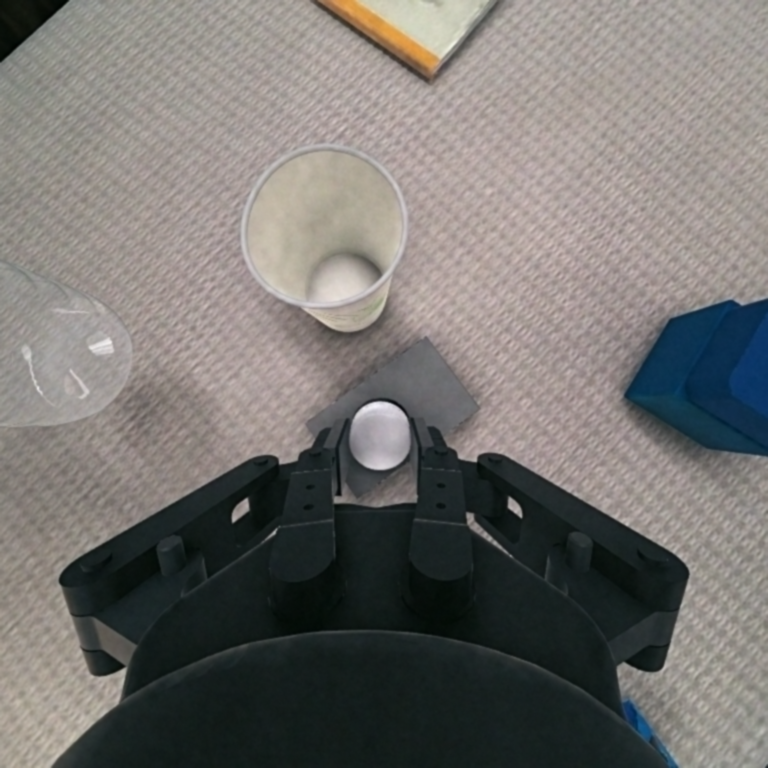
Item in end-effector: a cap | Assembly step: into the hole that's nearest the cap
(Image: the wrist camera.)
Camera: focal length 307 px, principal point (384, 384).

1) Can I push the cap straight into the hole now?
No. Swing the cap's back end 17° toward the top of the picture, pivoting on its leading end. Then guide it straight in.
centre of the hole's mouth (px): (381, 427)
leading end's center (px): (380, 429)
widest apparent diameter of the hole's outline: 61 px
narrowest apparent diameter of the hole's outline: 60 px
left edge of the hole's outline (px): (351, 427)
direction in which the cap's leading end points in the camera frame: [0.01, -0.21, 0.98]
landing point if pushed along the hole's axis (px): (380, 428)
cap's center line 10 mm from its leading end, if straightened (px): (380, 430)
